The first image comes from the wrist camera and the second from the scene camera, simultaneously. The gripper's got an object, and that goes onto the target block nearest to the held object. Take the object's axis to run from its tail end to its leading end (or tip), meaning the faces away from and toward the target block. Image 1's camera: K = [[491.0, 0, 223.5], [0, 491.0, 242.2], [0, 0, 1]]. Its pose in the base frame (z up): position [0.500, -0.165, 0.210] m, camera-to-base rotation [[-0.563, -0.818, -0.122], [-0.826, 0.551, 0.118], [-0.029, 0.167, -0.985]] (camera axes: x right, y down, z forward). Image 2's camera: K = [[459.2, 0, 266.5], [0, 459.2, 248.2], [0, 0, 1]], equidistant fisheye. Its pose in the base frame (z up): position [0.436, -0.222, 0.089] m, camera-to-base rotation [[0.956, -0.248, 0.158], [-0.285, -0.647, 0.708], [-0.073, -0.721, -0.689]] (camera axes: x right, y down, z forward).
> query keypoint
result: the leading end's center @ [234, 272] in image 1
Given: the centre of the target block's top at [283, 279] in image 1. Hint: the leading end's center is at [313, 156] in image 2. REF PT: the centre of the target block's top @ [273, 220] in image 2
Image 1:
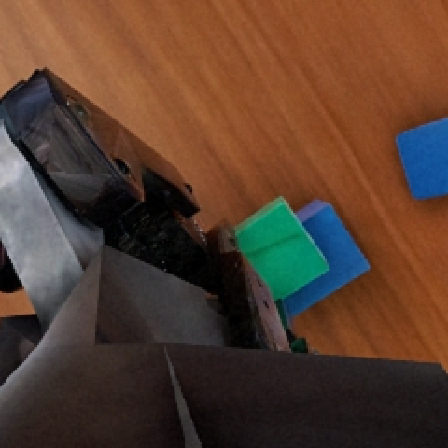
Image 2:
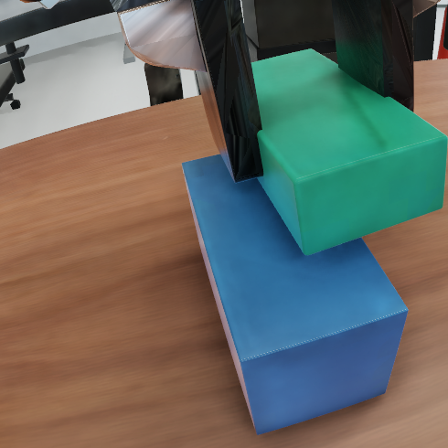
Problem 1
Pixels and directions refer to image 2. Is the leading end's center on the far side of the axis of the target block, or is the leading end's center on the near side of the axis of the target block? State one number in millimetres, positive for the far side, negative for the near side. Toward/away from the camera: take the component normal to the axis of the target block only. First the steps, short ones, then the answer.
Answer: Image 2: leading end at [313, 156], target block at [273, 220]
Image 1: leading end at [234, 272], target block at [283, 279]
Let g be the gap along the axis, d the offset away from image 2's camera, and s the offset to the right in image 2
s ≈ 8.9 mm
In image 2 it looks 13.4 mm out along the axis: 0.76 g + 0.64 d - 0.04 s = 13.4
In image 1 it looks -15.7 mm across the axis (right is positive): -1.0 d + 0.08 s = -15.7
Solving: g = 4.3 mm, d = 16.4 mm
Final answer: 16.4
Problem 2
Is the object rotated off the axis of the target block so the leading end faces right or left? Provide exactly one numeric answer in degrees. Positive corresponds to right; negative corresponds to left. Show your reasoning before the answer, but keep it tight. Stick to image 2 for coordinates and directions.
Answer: Leading end at [313, 156]
10 mm back along its center line: [307, 115]
If it were straight, that would be at [312, 116]
The difference has a component of 4.4 px left
At about 4.77 px/mm, that's 4.4 / 4.77 = 0.9 mm
Its tail end leans asin(0.9 / 10) = 5° that way, so its leading end points right
Final answer: 5
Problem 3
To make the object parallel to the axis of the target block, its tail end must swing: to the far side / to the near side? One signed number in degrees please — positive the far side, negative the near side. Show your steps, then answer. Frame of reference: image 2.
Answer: If it were straight, the object would be seen about 58° from end-on
It's seen about 60° from end-on
Its tail end leans 60 - 58 = 2° to the far side, so its leading end points to the near side
Final answer: -2
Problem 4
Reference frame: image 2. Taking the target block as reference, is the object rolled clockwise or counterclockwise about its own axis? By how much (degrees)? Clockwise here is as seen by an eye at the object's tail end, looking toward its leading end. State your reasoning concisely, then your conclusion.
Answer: Across its leading end, its midline runs from [252, 174] to [368, 140]
Matched to the target block, that would run from [252, 174] to [369, 141]
So it's rolled about 1° counterclockwise
Final answer: 1 degree counterclockwise
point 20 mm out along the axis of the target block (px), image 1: [288, 294]
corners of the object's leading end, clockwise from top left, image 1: [146, 286], [281, 194], [324, 257], [191, 342]
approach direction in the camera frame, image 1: [0.03, -0.17, 0.99]
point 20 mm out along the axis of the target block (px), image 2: [265, 132]
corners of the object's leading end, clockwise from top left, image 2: [222, 124], [318, 98], [445, 209], [303, 259]
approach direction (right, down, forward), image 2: [0.07, 0.72, 0.69]
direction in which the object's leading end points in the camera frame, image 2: [0.16, 0.75, 0.65]
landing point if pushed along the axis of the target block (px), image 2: [313, 172]
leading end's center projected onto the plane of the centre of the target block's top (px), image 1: [234, 269]
